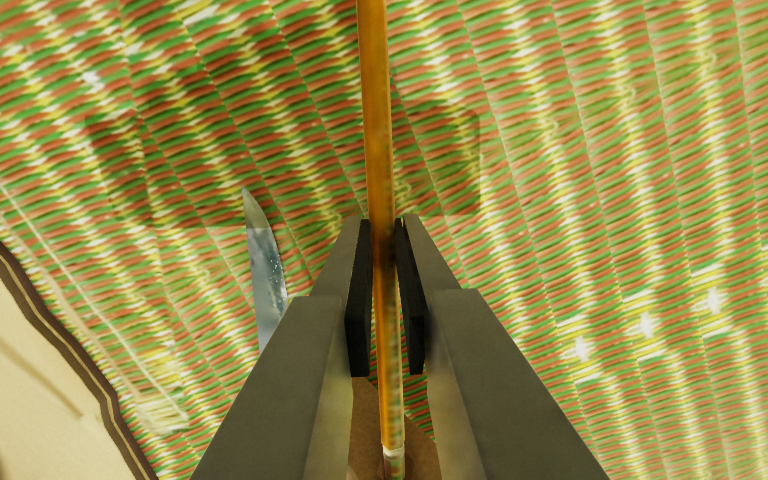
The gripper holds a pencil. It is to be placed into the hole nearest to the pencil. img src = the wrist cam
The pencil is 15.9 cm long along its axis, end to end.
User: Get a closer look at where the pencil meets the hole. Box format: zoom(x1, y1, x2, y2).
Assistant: zoom(360, 380, 460, 480)
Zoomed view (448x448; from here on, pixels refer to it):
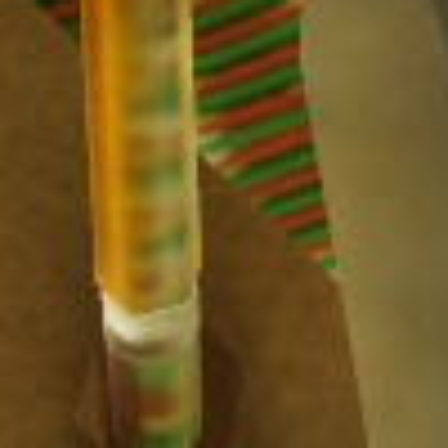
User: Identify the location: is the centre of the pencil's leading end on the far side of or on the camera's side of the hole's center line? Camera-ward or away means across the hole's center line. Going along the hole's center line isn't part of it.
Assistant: camera's side
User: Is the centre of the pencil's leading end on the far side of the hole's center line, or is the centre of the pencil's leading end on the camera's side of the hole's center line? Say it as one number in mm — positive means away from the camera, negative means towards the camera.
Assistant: -4.3
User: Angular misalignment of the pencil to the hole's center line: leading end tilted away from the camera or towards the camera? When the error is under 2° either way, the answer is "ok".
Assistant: towards
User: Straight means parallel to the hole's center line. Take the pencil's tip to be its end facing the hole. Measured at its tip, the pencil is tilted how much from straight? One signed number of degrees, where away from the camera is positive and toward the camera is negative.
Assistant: -3°
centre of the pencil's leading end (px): (157, 430)
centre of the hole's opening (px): (160, 391)
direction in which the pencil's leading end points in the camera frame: [0.05, 0.99, 0.16]
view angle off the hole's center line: 38°
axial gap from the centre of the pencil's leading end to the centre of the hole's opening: 1.8 mm
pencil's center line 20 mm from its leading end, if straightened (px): (147, 211)
